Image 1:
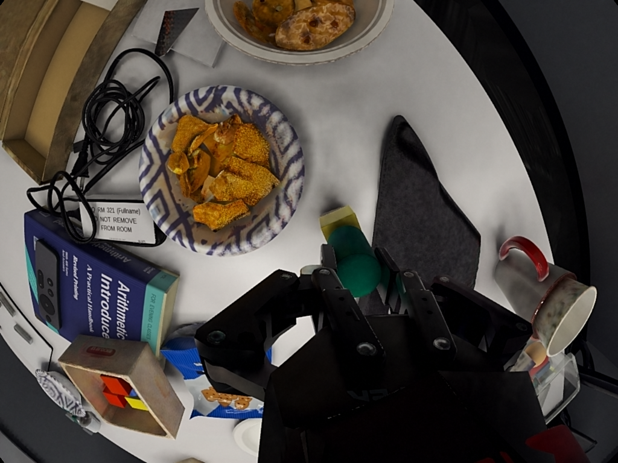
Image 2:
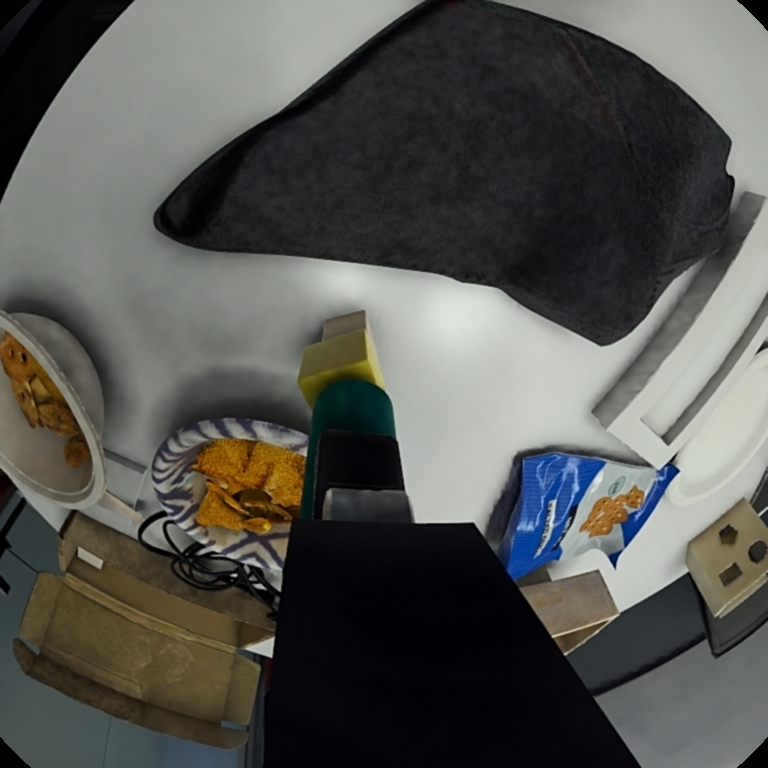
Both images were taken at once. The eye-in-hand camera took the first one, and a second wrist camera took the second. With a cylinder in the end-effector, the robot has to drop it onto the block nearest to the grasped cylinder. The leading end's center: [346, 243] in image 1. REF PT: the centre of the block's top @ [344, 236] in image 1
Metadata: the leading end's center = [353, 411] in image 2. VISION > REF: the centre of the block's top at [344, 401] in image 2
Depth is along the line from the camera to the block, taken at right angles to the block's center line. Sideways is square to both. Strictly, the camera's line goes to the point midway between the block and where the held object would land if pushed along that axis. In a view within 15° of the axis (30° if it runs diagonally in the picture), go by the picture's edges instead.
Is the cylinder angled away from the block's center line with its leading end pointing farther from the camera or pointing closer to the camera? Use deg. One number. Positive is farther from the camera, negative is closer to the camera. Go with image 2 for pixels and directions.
-4
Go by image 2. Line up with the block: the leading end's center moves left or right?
left
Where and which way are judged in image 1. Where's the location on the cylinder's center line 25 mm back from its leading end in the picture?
[351, 256]
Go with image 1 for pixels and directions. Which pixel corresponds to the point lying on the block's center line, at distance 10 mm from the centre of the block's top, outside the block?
[346, 240]
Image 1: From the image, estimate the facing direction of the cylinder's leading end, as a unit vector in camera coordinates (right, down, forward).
[0.01, -0.33, 0.94]
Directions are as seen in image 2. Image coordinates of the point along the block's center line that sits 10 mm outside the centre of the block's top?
[343, 416]
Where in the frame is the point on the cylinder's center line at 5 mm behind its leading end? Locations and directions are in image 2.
[353, 419]
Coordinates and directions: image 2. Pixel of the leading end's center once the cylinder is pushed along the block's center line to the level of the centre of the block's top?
[353, 400]
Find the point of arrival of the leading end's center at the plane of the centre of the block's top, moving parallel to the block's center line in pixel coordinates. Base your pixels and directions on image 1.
[345, 240]
